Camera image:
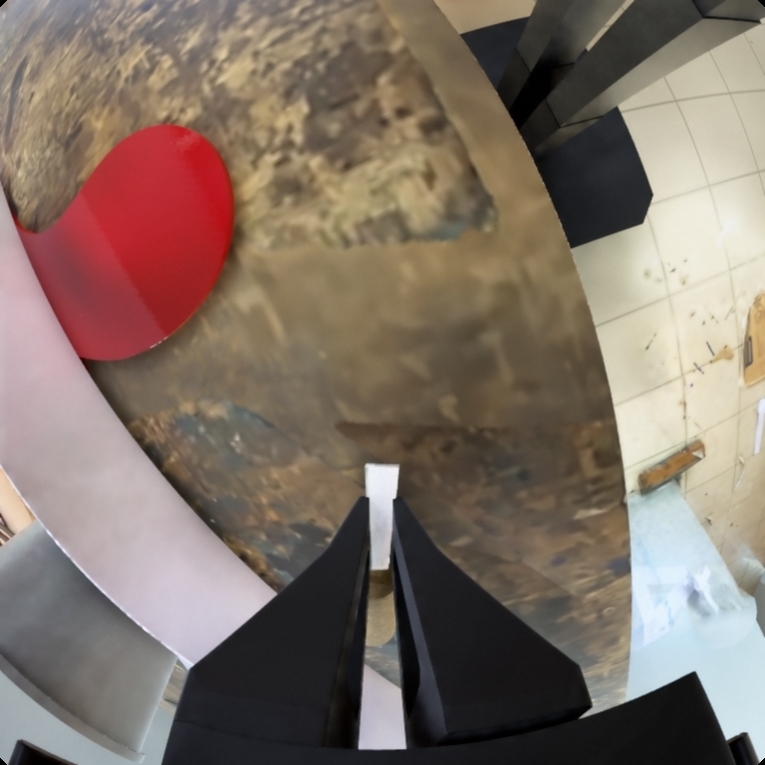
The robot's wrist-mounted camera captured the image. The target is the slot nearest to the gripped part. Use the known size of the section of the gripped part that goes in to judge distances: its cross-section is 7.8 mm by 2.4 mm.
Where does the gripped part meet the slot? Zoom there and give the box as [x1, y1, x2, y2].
[320, 500, 430, 610]
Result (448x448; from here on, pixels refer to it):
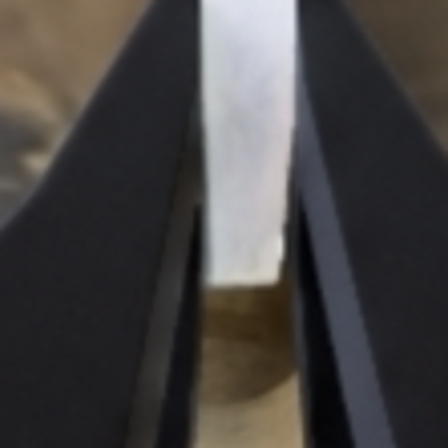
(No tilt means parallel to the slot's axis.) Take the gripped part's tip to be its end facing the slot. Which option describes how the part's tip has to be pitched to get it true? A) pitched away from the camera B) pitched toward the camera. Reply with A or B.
A
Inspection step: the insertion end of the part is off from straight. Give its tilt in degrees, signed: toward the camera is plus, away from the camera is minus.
12°
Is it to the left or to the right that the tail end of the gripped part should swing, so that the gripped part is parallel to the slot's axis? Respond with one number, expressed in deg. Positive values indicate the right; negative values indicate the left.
-1
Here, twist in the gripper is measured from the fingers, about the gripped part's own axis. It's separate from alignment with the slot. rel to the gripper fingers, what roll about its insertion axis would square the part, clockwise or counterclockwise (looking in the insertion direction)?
counterclockwise
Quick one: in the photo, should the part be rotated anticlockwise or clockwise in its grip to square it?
It should be rotated anticlockwise in its grip.
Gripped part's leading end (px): (240, 282)
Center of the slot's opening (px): (212, 323)
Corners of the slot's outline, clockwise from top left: (164, 301), (267, 315), (261, 344), (156, 330)
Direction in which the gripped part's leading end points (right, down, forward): [-0.02, 0.98, 0.20]
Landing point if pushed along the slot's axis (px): (240, 321)
